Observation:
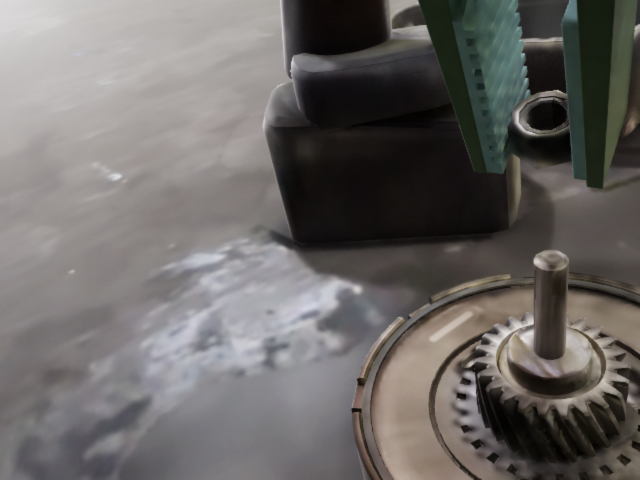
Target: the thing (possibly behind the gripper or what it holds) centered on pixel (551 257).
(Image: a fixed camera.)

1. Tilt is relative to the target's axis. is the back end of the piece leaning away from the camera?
no

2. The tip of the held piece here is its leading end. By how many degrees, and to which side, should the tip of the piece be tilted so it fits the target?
4° to the left

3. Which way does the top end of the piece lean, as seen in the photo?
Left

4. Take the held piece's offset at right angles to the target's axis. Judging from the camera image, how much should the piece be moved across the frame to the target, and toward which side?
1.1 mm toward the right

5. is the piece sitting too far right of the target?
no

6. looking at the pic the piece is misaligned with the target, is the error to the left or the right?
to the left
